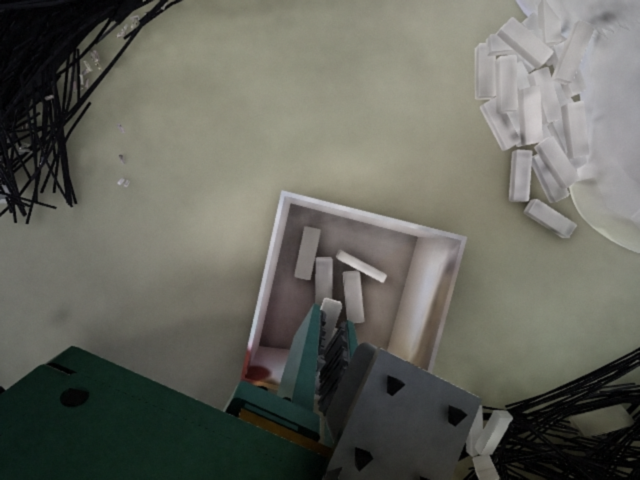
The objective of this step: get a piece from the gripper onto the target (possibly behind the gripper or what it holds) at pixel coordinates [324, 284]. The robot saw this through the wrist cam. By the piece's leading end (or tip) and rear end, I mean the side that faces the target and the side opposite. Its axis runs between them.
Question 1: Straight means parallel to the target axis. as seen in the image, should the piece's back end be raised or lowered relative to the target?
it should be raised.
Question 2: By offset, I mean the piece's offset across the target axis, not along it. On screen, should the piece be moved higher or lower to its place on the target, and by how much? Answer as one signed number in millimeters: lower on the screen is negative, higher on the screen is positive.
+20.9 mm
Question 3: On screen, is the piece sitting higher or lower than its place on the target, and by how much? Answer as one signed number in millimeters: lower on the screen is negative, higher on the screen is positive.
-20.9 mm
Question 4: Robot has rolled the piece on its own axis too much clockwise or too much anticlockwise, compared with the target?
clockwise
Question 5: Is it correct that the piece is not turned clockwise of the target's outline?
No
